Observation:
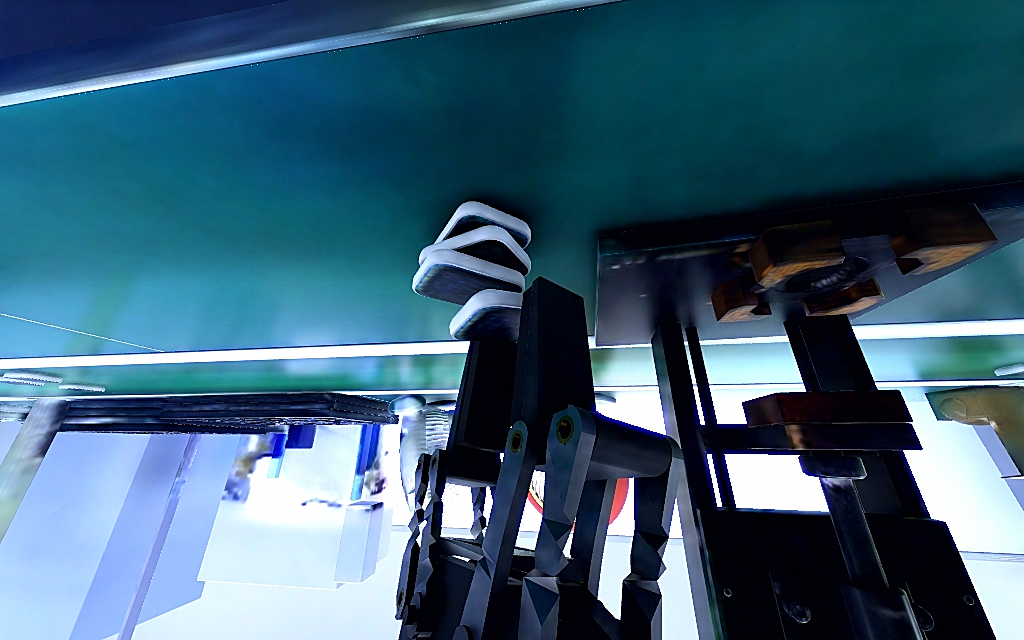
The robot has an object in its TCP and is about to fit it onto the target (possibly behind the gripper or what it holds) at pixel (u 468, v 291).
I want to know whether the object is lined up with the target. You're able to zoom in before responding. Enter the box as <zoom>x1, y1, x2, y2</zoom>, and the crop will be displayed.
<zoom>360, 100, 650, 390</zoom>
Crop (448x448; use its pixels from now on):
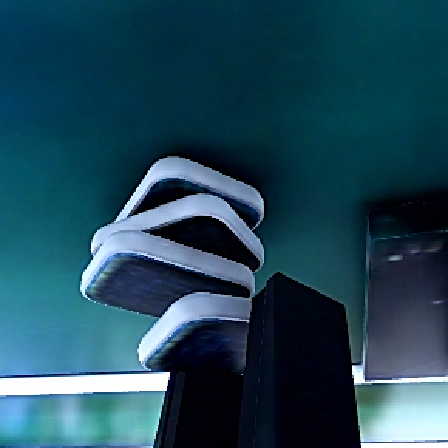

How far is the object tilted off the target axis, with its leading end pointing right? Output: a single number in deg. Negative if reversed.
-10

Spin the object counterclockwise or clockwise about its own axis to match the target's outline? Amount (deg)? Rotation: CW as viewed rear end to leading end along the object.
Counterclockwise, 1°

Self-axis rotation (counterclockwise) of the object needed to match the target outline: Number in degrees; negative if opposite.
1

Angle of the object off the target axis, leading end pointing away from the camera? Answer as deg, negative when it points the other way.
3

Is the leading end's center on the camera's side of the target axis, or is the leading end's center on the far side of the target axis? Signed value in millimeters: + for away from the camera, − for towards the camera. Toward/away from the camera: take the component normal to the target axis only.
-2.6

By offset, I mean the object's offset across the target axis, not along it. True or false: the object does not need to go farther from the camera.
False

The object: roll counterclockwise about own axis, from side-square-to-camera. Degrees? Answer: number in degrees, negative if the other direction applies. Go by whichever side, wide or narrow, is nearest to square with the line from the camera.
-35
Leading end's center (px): (226, 319)
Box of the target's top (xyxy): [82, 253, 251, 326]
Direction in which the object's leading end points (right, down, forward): [-0.17, -0.90, 0.39]
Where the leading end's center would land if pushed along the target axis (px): (226, 294)
